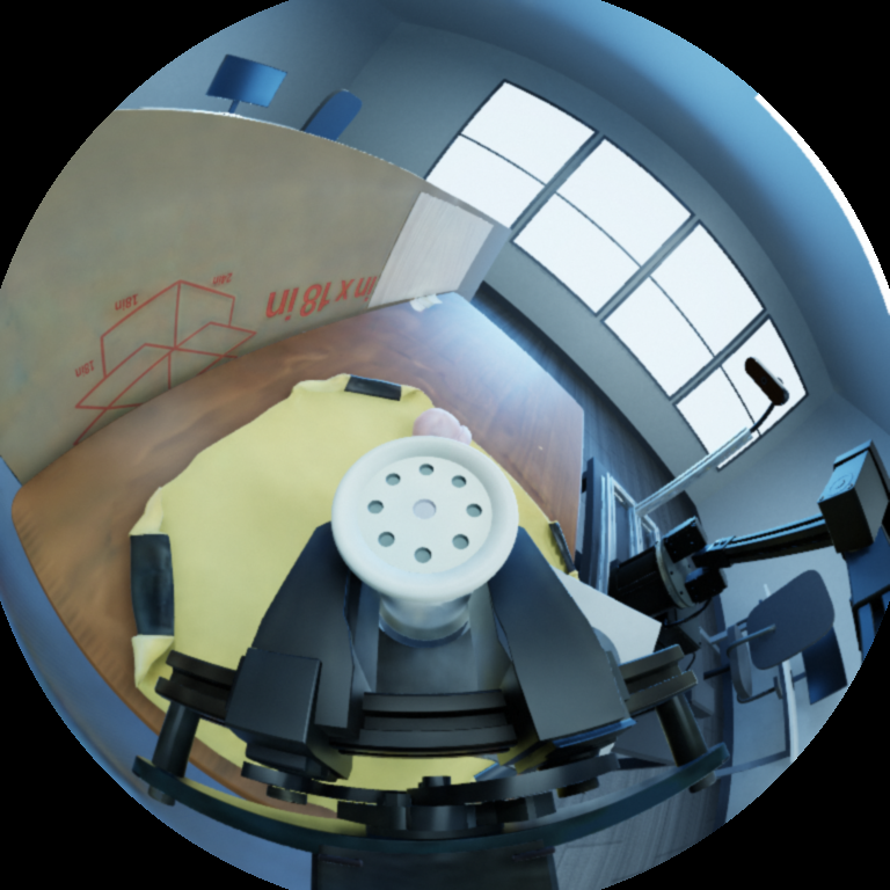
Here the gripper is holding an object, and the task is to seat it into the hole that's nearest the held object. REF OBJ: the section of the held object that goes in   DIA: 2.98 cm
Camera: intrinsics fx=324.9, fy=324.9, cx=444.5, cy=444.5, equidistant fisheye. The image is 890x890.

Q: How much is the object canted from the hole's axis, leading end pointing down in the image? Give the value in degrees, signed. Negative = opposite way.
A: 2
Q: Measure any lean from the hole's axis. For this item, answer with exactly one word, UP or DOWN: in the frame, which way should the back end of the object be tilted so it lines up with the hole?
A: DOWN
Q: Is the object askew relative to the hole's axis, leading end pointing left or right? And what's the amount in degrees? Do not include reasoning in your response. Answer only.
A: right, 1°
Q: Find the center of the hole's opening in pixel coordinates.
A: [424, 592]
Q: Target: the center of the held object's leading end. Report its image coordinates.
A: [425, 590]
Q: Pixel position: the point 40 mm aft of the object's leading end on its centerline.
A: [424, 531]
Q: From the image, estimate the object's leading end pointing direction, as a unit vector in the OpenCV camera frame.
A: [-0.05, 0.66, 0.75]
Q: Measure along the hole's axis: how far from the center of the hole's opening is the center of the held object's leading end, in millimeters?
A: Can't tell exactly when looking along the axis: about 0 to 10 mm. A look from the side would settle it.
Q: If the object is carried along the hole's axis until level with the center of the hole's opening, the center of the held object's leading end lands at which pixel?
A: [425, 591]
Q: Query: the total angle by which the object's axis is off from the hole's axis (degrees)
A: 2°
